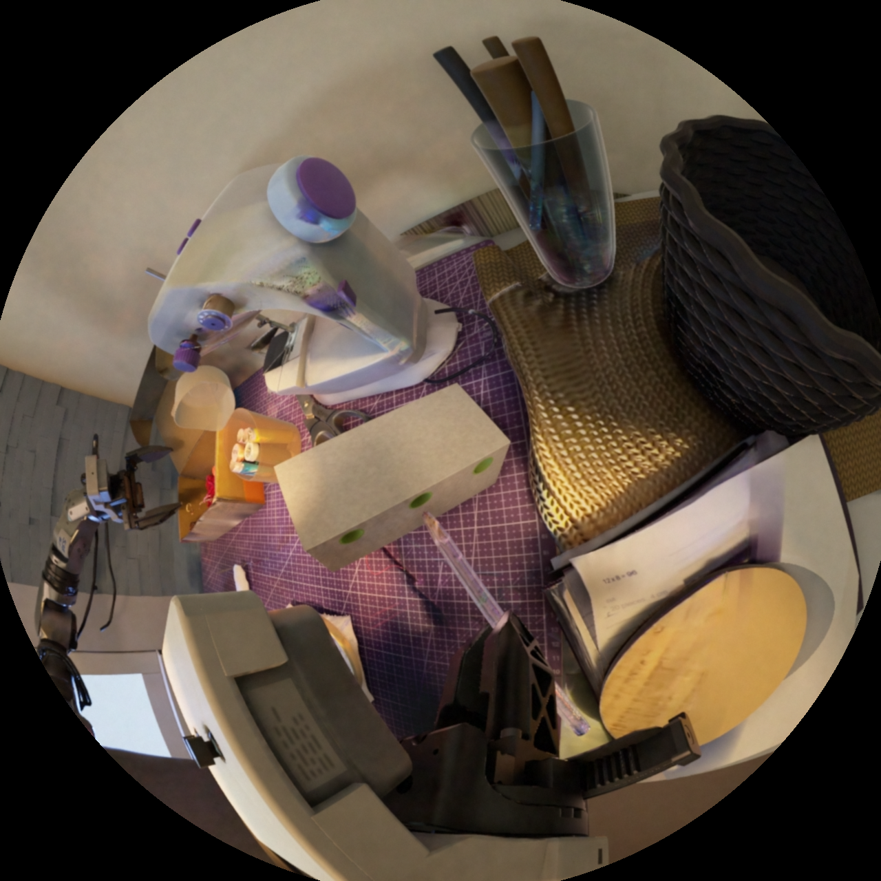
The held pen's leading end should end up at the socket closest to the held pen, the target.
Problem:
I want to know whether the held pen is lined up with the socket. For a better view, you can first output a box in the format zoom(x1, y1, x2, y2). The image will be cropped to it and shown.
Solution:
zoom(380, 460, 480, 560)
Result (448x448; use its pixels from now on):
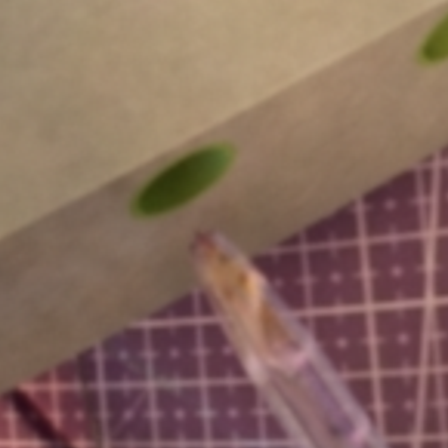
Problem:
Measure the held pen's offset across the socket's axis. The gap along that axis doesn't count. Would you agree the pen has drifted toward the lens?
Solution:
No
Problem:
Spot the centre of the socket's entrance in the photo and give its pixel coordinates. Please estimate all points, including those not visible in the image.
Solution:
(183, 181)
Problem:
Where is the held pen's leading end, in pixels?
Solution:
(197, 231)
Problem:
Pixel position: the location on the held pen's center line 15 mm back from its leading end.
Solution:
(267, 337)
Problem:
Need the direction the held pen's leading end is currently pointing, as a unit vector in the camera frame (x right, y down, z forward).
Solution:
[-0.53, -0.70, 0.47]
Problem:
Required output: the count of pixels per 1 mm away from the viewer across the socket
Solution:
3.4
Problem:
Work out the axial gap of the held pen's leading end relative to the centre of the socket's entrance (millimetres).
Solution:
2
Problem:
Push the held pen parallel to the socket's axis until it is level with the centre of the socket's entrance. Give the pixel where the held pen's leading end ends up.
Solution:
(187, 216)
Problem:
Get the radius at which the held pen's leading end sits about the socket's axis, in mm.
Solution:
10
